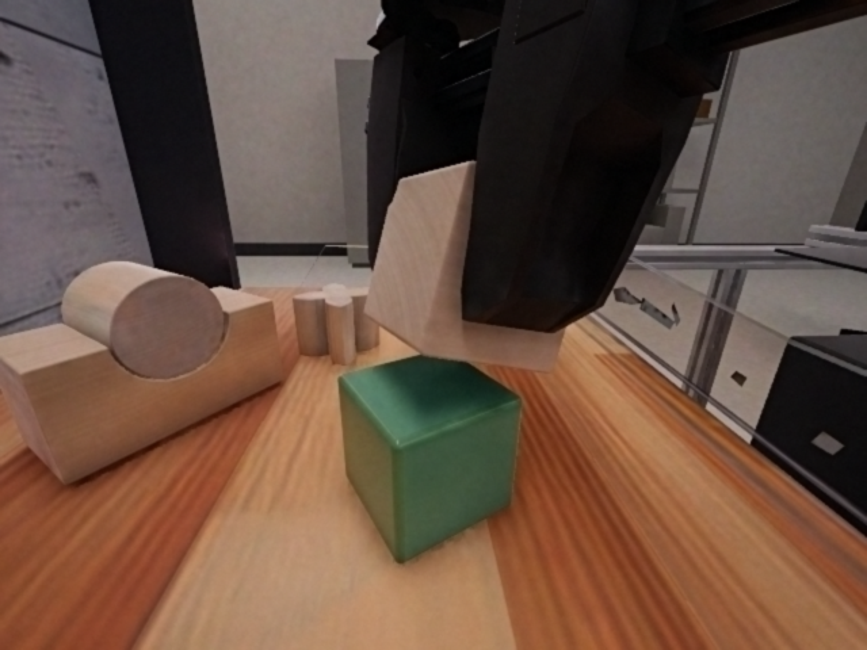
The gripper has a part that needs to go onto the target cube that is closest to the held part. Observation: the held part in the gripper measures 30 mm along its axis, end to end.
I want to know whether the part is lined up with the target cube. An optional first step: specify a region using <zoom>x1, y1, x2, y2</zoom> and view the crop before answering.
<zoom>240, 190, 700, 650</zoom>
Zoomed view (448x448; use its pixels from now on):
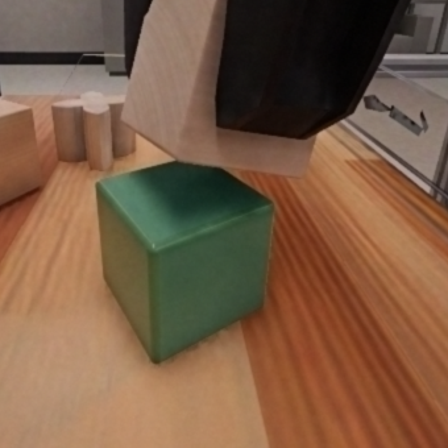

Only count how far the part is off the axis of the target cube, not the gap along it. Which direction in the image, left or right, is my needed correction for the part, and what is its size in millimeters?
Left, 4.9 mm

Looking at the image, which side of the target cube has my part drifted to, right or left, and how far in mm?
Right, 4.9 mm

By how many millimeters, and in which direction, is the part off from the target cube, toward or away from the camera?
1.5 mm away from the camera

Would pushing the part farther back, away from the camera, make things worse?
Yes

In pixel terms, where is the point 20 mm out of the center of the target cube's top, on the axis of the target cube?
(181, 99)

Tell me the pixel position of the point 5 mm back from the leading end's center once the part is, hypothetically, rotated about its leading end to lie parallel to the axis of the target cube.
(205, 127)

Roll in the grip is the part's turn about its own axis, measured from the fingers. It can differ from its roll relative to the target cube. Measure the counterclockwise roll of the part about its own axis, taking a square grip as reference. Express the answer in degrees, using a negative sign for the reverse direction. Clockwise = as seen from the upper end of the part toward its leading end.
-7

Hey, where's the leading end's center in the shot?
(205, 149)

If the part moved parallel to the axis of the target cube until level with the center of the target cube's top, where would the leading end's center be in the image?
(203, 186)

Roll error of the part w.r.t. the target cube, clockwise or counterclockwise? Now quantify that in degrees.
6 degrees clockwise

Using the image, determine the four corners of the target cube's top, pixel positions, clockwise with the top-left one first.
(92, 178), (200, 151), (278, 201), (149, 249)

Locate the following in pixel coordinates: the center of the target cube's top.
(180, 189)

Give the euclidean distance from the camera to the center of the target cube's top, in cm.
8.3 cm

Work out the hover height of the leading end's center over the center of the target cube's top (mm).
8.8

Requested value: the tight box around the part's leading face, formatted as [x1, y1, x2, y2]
[118, 122, 304, 180]

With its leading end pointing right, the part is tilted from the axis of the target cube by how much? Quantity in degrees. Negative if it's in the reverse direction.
-14

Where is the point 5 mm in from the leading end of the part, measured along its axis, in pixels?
(211, 126)

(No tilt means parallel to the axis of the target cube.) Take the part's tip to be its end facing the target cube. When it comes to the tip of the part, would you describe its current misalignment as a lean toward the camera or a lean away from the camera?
Toward

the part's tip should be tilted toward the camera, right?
no
